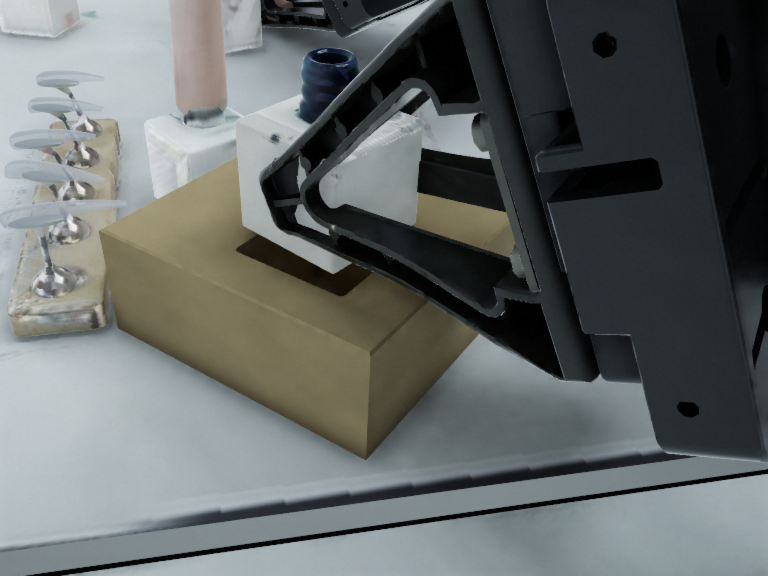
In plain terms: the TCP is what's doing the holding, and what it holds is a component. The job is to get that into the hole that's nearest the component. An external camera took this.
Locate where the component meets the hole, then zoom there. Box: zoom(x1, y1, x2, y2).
zoom(140, 0, 500, 360)
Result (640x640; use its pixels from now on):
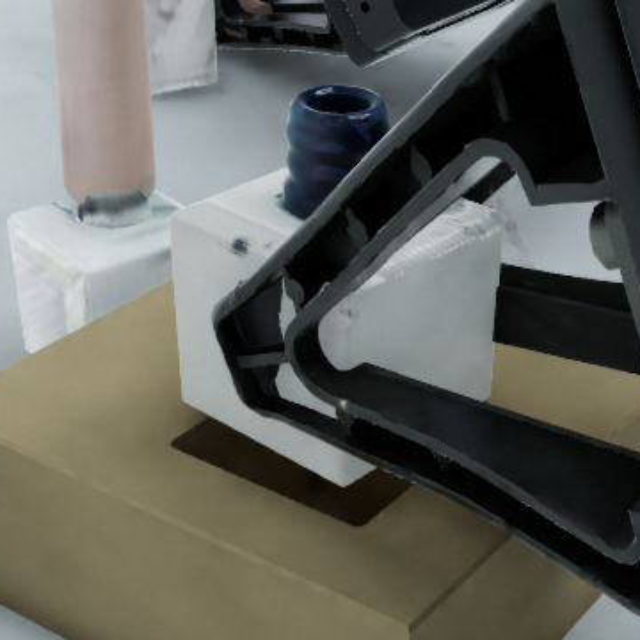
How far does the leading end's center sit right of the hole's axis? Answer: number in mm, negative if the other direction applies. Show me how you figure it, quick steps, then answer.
Leading end at (337, 402), hole at (332, 431)
Gap along the axis ≈ 3.1 mm
Pushed straight in, it lands at (337, 421)
Its miss has a component of 4.9 px right
Scale that way ≈ 7.49 px/mm
Offset = 4.9 / 7.49 = 0.7 mm
=> 0.7
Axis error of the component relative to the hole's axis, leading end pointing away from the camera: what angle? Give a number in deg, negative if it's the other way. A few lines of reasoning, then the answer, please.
If it were straight, the component would be seen about 58° from end-on
It's seen about 58° from end-on
Its back end leans 58 - 58 = 0°
=> 0
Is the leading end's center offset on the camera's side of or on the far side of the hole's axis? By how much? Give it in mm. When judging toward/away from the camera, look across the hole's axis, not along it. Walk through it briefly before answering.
Leading end at (337, 402), hole at (332, 431)
Gap along the axis ≈ 3.1 mm
Pushed straight in, it lands at (337, 421)
Its miss has a component of 9.7 px away from the camera
Scale that way ≈ 4.03 px/mm
Offset = 9.7 / 4.03 = 2.4 mm
=> 2.4 mm to the far side
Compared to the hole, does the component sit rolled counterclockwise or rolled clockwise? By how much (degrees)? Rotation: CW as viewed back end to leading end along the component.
7° clockwise
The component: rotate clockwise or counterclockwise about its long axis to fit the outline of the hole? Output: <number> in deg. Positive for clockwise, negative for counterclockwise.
-7
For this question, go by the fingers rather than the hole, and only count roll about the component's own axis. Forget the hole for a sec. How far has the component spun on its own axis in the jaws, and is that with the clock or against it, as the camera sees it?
7 degrees with the clock
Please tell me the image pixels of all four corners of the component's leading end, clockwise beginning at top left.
(178, 404), (333, 325), (493, 400), (343, 494)
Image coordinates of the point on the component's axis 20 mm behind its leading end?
(338, 266)
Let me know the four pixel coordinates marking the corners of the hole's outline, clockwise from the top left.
(165, 444), (310, 350), (492, 418), (359, 529)
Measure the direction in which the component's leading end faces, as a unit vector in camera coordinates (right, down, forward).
[-0.04, 0.80, 0.59]
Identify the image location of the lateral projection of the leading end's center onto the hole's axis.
(333, 412)
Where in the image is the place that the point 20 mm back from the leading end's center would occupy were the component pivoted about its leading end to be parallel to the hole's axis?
(338, 265)
